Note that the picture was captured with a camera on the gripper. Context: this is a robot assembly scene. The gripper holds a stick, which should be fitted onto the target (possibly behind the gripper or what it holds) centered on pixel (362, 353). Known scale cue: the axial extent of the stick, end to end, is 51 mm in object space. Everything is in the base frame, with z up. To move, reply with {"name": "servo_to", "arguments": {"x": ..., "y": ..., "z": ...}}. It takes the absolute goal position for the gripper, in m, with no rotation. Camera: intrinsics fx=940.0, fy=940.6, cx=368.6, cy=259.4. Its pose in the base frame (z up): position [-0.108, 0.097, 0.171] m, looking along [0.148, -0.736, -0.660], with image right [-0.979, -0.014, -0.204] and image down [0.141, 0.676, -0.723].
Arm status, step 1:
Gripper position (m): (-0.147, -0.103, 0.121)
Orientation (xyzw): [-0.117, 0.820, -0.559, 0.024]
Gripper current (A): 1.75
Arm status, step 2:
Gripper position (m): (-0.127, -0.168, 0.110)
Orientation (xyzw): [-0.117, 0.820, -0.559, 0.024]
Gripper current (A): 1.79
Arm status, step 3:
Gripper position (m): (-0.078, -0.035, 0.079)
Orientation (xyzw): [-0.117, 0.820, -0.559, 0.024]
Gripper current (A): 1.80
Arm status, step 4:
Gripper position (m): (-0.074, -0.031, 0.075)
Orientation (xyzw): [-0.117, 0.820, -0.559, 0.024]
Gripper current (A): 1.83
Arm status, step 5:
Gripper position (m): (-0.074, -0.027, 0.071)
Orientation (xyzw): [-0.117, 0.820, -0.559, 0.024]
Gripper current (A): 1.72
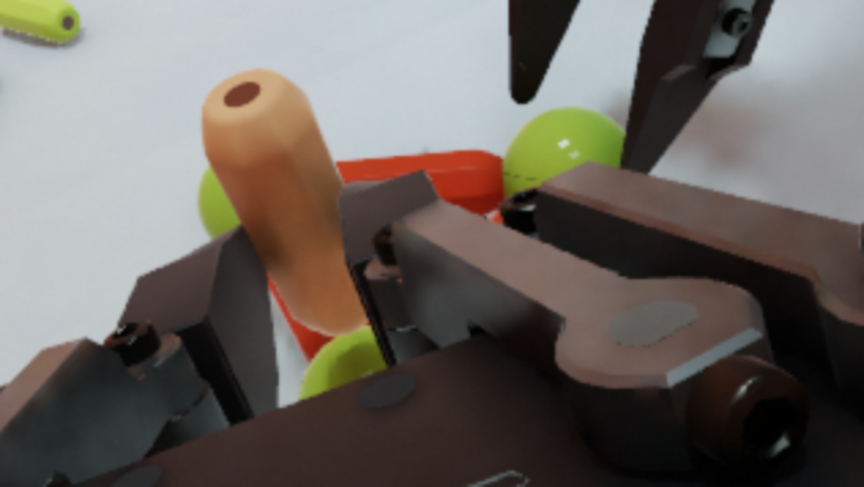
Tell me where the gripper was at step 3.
(-0.078, -0.035, 0.079)

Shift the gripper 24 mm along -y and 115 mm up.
{"name": "servo_to", "arguments": {"x": -0.074, "y": -0.051, "z": 0.186}}

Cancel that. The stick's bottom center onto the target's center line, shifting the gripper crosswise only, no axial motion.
{"name": "servo_to", "arguments": {"x": -0.074, "y": -0.030, "z": 0.071}}

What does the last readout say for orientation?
[-0.117, 0.820, -0.559, 0.024]
